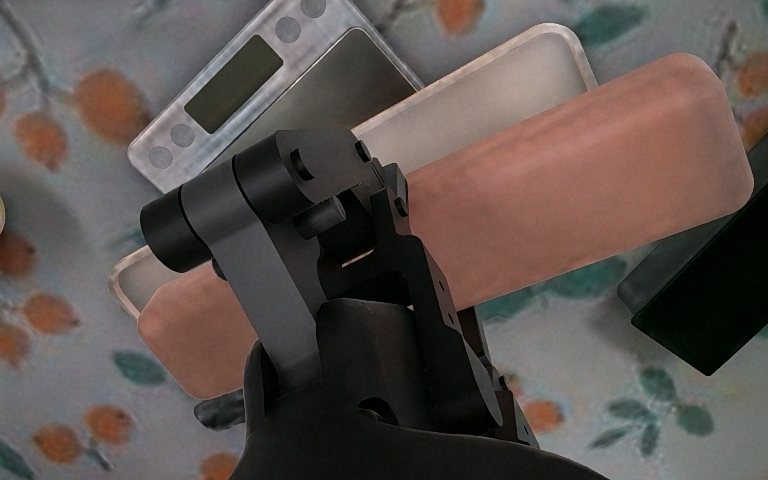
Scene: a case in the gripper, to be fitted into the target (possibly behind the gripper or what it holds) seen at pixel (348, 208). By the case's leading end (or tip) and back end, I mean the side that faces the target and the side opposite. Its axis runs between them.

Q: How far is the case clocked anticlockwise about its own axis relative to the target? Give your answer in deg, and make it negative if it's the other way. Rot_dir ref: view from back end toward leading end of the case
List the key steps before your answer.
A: Across its leading end, its midline runs from (180, 337) to (724, 113)
Matched to the target, that would run from (180, 338) to (724, 112)
So it's rolled about 0°
Final answer: 0
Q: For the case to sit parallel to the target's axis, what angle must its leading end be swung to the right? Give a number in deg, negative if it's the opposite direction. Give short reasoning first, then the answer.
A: Leading end at (406, 244)
10 mm back along its center line: (402, 259)
If it were straight, that would be at (408, 256)
The difference has a component of 6.2 px to the left
At about 3.15 px/mm, that's 6.2 / 3.15 = 2.0 mm
Its back end leans asin(2.0 / 10) = 12° that way, so its leading end points to the right
Final answer: -12
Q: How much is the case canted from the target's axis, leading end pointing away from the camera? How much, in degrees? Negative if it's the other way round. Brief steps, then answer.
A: Leading end at (406, 244)
10 mm back along its center line: (402, 259)
If it were straight, that would be at (408, 256)
The difference has a component of 2.6 px further from the camera
At about 2.86 px/mm, that's 2.6 / 2.86 = 0.9 mm
Its back end leans asin(0.9 / 10) = 5° that way, so its leading end points nearer to the camera
Final answer: -5
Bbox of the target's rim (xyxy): [103, 21, 608, 361]
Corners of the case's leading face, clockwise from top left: (144, 293), (700, 40), (746, 180), (213, 378)
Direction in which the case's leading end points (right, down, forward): [0.15, -0.48, 0.86]
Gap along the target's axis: 39.7 mm
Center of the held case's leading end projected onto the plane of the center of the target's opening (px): (398, 203)
